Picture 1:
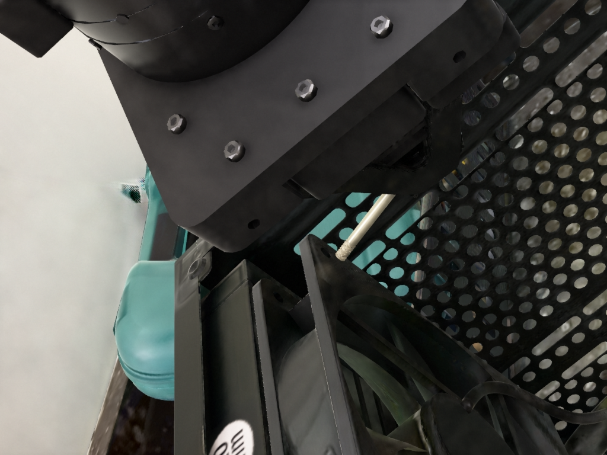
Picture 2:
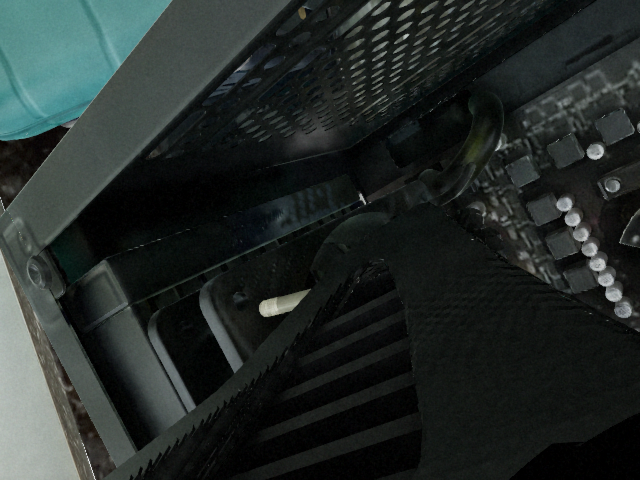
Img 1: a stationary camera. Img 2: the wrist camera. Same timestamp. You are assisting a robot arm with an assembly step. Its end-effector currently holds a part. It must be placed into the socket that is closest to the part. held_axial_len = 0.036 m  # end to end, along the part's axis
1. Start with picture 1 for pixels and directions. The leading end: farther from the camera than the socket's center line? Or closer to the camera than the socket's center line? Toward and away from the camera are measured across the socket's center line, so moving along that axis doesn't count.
Closer

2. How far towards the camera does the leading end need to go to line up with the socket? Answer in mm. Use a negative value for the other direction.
-2.0

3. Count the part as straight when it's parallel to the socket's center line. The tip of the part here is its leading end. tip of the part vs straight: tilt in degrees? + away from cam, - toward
+12°
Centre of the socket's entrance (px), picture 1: (325, 252)
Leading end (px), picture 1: (339, 257)
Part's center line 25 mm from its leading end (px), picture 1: (387, 196)
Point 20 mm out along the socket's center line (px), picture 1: (373, 208)
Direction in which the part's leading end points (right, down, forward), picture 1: [-0.52, 0.71, 0.48]
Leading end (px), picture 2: (264, 308)
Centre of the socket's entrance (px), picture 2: (241, 301)
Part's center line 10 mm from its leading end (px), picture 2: (292, 302)
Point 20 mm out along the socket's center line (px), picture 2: (307, 266)
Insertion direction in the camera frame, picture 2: [-0.71, 0.40, 0.58]
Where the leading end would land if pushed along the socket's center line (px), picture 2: (256, 313)
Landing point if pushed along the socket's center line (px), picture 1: (332, 263)
